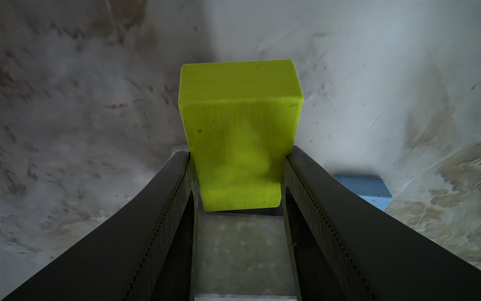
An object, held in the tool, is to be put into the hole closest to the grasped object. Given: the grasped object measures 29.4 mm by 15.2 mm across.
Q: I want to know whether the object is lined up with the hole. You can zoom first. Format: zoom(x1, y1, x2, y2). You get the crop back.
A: zoom(90, 0, 390, 300)
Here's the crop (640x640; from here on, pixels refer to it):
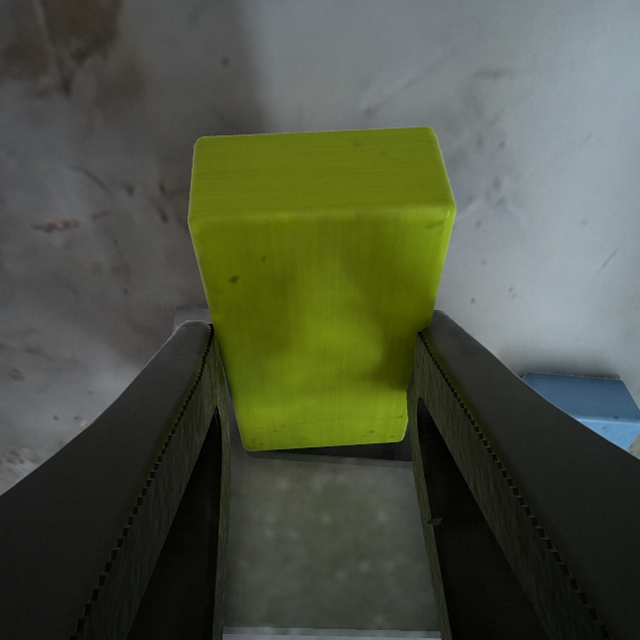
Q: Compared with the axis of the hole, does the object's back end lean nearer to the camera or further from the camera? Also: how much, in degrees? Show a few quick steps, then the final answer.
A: If it were straight, the object would be seen about 43° from end-on
It's seen about 28° from end-on
Its back end leans 43 - 28 = 15° nearer to the camera, so its leading end points further from the camera
Answer: nearer, 15°
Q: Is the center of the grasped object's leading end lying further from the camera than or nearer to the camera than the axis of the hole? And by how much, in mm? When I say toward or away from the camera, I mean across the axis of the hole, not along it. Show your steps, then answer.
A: Leading end at [321, 411], hole at [338, 424]
Gap along the axis ≈ 6.5 mm
Pushed straight in, it lands at [315, 433]
Its miss has a component of 16.2 px nearer to the camera
Scale that way ≈ 3.85 px/mm
Offset = 16.2 / 3.85 = 4.2 mm
Answer: nearer, 4.2 mm
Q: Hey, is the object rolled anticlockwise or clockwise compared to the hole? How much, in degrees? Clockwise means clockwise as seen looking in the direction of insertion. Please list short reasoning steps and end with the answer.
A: Across its leading end, its midline runs from [243, 416] to [399, 407]
Matched to the hole, that would run from [243, 414] to [399, 409]
So it's rolled about 2° anticlockwise
Answer: anticlockwise, 2°
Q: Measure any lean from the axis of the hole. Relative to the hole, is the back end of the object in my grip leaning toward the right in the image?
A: No
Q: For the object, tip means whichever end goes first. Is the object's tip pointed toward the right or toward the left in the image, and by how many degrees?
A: Toward the right, 8°
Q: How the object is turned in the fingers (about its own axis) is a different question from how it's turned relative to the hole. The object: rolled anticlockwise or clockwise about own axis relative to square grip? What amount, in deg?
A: anticlockwise, 1°
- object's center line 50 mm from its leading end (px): [319, 220]
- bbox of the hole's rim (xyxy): [263, 388, 417, 462]
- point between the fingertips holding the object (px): [321, 345]
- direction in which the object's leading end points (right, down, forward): [0.01, 0.59, 0.81]
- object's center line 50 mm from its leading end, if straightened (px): [391, 173]
